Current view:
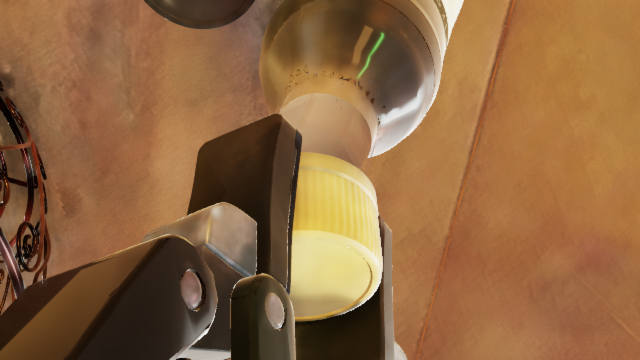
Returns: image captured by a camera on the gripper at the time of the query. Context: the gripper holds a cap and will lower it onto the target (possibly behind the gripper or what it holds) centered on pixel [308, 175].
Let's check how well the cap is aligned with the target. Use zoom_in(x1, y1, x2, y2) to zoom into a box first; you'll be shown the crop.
zoom_in(170, 50, 440, 320)
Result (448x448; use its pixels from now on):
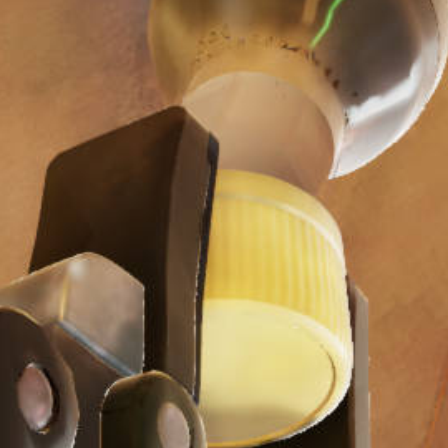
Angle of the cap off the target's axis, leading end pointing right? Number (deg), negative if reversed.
-16
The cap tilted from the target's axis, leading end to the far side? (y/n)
no
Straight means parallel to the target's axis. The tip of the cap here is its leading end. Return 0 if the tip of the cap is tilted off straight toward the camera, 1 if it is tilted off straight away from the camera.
0
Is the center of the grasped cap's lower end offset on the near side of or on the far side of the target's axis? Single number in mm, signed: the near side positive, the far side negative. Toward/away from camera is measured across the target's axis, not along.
3
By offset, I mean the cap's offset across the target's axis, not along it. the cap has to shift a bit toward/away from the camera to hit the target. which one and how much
away, 3 mm
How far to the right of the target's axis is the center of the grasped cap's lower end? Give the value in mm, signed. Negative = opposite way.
0
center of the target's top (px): (230, 208)
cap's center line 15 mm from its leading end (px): (215, 350)
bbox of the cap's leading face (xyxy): [85, 168, 341, 334]
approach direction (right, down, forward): [0.19, -0.55, 0.81]
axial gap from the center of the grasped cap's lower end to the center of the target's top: 15 mm
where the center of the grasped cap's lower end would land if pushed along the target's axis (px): (237, 196)
